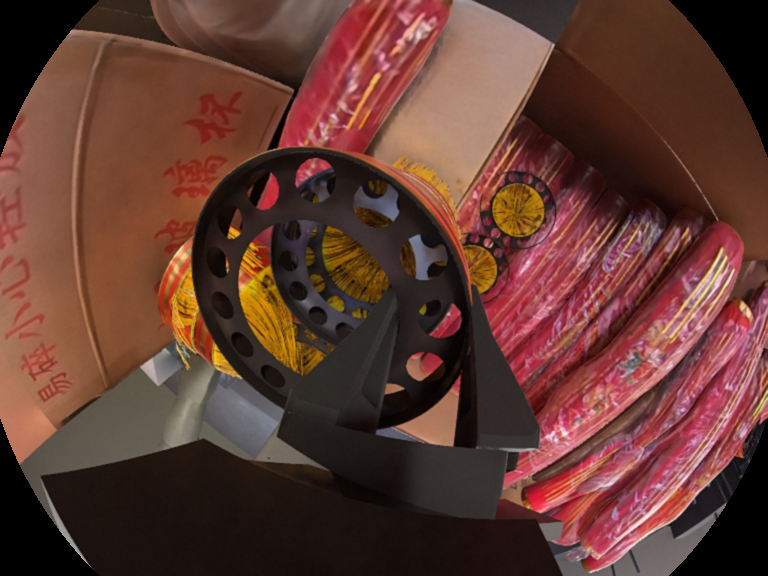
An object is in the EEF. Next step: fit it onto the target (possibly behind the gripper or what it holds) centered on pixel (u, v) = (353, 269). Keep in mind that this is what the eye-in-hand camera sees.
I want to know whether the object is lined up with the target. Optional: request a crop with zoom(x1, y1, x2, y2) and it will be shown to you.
zoom(170, 100, 540, 470)
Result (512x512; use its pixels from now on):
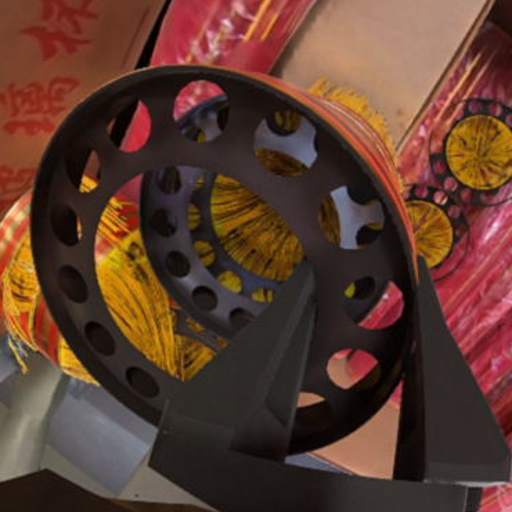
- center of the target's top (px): x=254, y=235
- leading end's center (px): x=216, y=270
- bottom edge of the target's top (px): x=260, y=351
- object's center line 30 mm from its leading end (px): x=182, y=303
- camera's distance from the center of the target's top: 22.4 cm
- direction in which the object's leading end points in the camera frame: [0.24, -0.39, 0.89]
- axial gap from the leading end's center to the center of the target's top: 62.2 mm
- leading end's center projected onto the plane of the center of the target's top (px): x=262, y=226
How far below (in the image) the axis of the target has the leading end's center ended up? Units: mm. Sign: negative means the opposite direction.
-5.4
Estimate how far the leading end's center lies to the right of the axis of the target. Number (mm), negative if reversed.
5.1
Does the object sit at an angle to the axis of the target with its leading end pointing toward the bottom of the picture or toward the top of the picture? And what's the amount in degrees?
up, 1°
